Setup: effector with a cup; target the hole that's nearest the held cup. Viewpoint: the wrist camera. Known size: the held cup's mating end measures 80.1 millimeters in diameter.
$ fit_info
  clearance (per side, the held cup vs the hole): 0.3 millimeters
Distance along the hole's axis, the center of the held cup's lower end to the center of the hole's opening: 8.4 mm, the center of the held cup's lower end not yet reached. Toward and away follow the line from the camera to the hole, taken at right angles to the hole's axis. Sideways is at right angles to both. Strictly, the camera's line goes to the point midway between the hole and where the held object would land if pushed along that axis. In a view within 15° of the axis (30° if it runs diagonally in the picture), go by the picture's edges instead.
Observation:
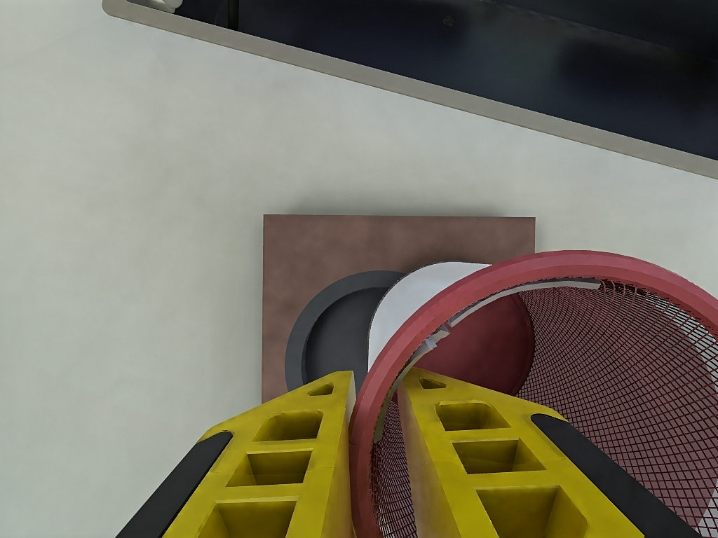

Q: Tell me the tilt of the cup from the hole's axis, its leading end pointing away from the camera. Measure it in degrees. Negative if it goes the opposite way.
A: -3.1
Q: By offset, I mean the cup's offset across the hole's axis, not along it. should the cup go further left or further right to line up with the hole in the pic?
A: further left
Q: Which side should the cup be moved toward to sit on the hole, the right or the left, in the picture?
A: left
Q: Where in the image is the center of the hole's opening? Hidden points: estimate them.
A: [380, 366]
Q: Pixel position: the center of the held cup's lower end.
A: [450, 343]
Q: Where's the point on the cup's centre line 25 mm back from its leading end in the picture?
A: [466, 360]
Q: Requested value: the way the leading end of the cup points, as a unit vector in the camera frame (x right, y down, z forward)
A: [0.01, -0.07, 1.00]
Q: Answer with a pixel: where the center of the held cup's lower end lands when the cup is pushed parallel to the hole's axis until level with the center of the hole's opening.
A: [446, 339]
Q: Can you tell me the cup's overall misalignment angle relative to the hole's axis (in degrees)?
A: 3.3
